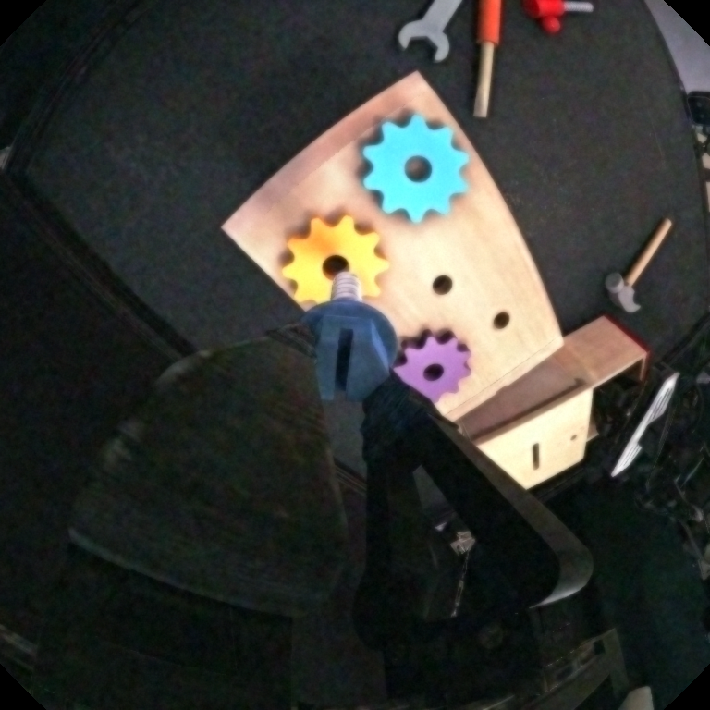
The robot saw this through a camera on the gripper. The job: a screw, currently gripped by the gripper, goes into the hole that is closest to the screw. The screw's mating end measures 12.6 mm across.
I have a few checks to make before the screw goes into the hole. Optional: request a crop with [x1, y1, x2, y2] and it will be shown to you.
[280, 220, 410, 350]
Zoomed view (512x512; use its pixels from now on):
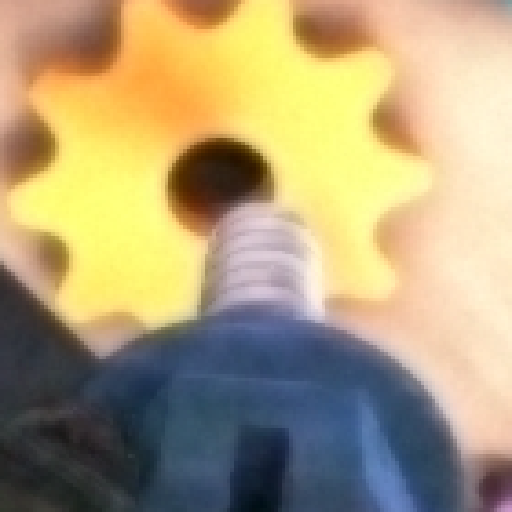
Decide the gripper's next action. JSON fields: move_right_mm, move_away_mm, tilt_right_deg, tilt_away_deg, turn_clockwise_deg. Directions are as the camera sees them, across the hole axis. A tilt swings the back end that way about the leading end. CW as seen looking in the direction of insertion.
{"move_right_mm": -3.6, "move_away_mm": -0.5, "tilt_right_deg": 6, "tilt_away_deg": -4, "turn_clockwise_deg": 0}
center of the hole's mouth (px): (220, 189)
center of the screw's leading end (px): (260, 242)
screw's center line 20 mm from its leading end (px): (254, 330)
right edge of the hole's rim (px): (273, 181)
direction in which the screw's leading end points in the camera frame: [0.00, -0.62, 0.78]
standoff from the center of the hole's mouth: 20 mm
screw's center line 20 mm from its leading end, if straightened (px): (274, 314)
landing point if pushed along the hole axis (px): (249, 188)
